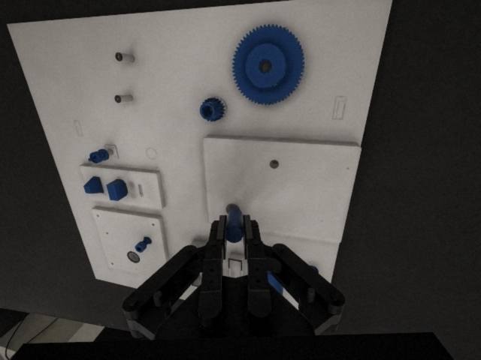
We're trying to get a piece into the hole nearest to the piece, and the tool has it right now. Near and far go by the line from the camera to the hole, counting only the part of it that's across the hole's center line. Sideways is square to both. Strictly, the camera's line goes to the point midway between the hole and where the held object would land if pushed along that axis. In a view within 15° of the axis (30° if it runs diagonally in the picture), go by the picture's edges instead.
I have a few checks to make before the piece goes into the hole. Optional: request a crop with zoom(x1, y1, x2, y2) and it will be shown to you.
zoom(180, 180, 280, 280)
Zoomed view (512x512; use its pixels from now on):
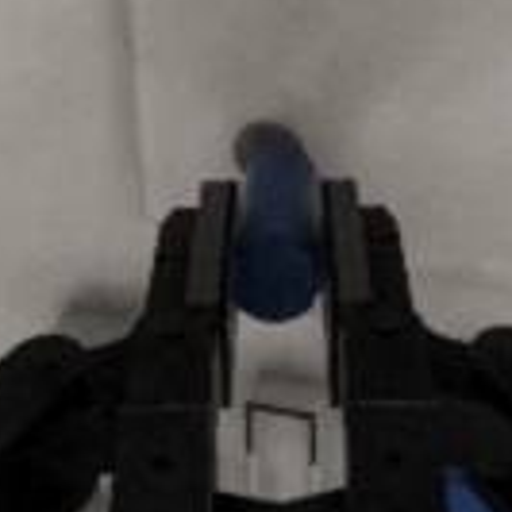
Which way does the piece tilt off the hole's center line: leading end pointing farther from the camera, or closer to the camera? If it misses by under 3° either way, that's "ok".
Farther
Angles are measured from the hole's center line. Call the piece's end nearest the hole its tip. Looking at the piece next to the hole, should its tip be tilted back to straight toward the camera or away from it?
Its tip should be tilted back toward the camera.
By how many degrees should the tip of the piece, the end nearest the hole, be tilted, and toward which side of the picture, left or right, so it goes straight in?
8° to the right
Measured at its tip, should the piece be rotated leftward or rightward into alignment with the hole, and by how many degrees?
Rightward, 8°
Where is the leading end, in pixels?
(281, 181)
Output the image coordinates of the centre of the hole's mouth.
(268, 154)
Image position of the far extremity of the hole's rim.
(254, 182)
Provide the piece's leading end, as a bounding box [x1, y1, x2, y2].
[244, 145, 318, 216]
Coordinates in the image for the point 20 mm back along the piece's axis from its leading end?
(279, 216)
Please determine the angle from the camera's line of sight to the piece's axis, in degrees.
20
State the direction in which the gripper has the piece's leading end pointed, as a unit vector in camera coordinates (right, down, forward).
[0.00, -0.19, 0.98]
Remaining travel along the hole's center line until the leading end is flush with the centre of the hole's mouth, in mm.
9 mm
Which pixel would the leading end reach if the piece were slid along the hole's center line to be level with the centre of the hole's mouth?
(293, 159)
